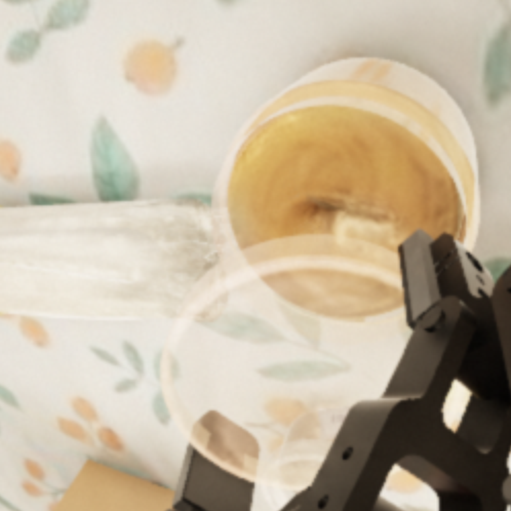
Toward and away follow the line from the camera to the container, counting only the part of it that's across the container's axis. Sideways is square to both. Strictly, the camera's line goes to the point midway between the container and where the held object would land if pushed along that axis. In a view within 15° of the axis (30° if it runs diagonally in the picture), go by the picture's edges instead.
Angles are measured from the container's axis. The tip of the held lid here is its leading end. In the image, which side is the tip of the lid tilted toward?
Left
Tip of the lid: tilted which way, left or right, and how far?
13° to the left
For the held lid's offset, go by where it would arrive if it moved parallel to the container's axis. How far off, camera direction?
28.5 mm too far from the camera.
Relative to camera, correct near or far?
Near
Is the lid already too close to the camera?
No
